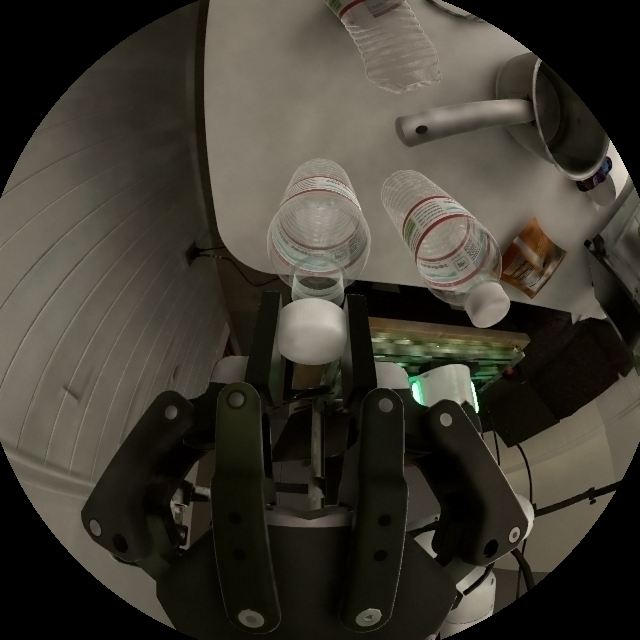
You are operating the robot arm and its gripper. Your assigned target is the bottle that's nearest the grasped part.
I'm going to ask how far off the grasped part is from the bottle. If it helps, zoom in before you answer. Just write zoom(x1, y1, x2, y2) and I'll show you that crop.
zoom(230, 230, 390, 390)
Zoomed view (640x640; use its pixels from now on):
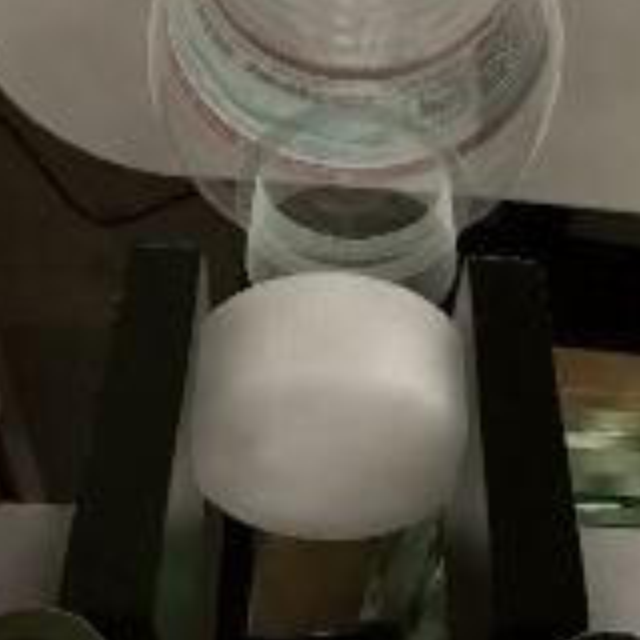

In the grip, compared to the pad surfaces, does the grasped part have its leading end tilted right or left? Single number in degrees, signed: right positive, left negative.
0

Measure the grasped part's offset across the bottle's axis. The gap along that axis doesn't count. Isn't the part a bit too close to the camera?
Yes

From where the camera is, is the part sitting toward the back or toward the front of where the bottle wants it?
front
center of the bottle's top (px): (352, 204)
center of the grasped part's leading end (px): (329, 375)
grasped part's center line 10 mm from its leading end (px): (326, 458)
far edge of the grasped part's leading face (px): (327, 458)
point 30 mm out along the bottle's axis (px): (347, 396)
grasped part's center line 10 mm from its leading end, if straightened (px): (325, 458)
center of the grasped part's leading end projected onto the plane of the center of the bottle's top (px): (337, 191)
